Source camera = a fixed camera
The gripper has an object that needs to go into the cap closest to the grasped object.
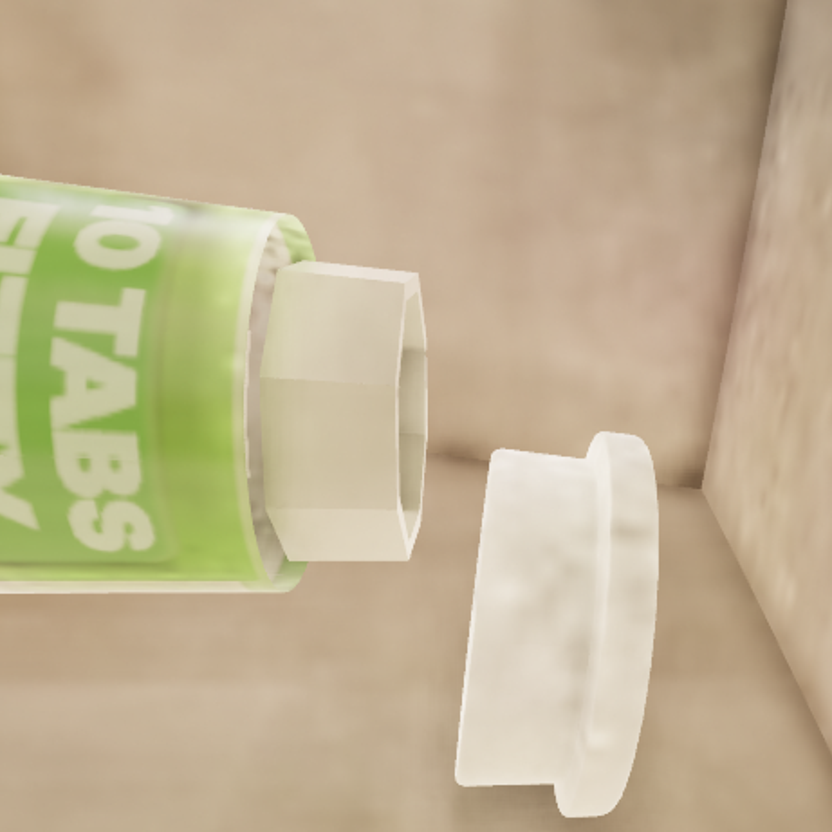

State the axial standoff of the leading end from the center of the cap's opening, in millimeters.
6.1
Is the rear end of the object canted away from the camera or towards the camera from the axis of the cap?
Away
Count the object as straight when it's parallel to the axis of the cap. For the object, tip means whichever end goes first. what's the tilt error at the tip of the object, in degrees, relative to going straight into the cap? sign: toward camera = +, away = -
+2.2°
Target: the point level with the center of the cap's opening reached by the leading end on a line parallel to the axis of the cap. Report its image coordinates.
(495, 424)
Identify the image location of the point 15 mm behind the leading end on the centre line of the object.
(188, 403)
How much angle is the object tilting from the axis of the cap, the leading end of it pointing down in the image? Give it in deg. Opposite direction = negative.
-4.2
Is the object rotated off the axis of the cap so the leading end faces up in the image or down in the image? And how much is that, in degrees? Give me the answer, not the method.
4.2 deg up
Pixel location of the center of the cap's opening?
(475, 612)
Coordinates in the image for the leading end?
(414, 415)
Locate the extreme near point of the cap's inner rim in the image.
(476, 630)
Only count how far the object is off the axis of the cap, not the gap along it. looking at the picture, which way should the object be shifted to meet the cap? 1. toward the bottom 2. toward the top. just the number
1
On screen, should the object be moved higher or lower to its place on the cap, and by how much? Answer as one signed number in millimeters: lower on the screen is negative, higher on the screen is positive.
-16.3 mm
